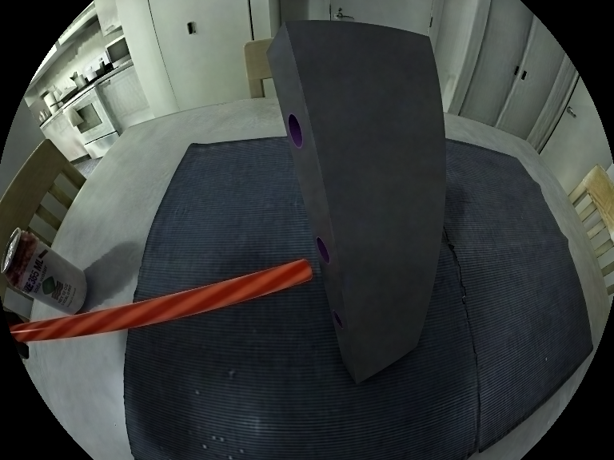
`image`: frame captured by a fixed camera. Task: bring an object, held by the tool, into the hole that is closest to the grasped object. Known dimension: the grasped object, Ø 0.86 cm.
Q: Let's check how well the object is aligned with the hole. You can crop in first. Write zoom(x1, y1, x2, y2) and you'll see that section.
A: zoom(240, 190, 350, 300)
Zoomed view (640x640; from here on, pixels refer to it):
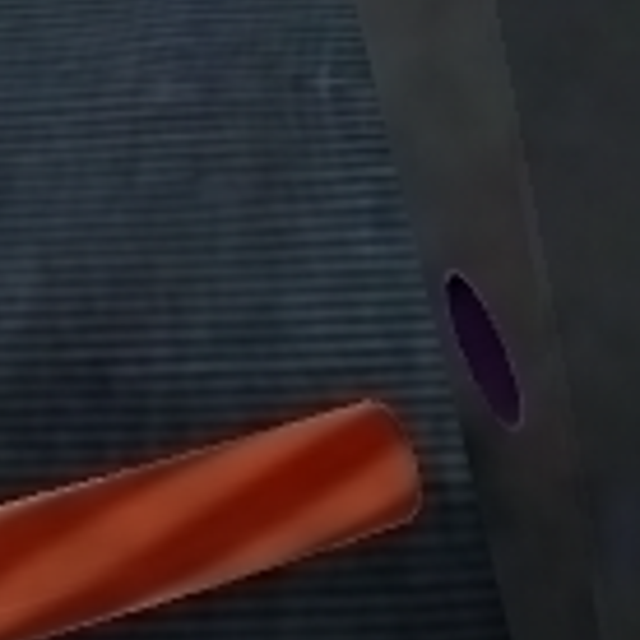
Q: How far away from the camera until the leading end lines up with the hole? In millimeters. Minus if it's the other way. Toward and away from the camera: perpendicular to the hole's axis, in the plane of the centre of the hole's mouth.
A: -5.1
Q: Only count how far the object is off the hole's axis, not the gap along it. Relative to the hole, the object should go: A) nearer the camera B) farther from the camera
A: A
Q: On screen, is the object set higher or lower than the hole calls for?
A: lower
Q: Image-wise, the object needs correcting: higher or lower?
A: Higher
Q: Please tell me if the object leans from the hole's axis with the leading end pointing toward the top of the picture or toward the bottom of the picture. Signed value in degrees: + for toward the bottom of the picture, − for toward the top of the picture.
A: 5
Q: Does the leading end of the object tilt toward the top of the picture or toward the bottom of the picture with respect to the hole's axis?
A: down
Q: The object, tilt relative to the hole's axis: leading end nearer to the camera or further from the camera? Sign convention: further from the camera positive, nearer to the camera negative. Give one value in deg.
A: 12
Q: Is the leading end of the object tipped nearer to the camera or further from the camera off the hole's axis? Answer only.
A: further
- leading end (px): (392, 460)
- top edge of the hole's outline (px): (450, 276)
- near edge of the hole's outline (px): (501, 340)
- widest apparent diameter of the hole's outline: 163 px
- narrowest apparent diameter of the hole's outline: 40 px
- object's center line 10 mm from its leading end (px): (254, 503)
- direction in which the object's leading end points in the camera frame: [0.89, -0.22, 0.40]
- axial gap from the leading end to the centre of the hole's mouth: 7.4 mm
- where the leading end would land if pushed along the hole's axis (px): (490, 417)
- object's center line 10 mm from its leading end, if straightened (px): (254, 517)
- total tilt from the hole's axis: 13 degrees
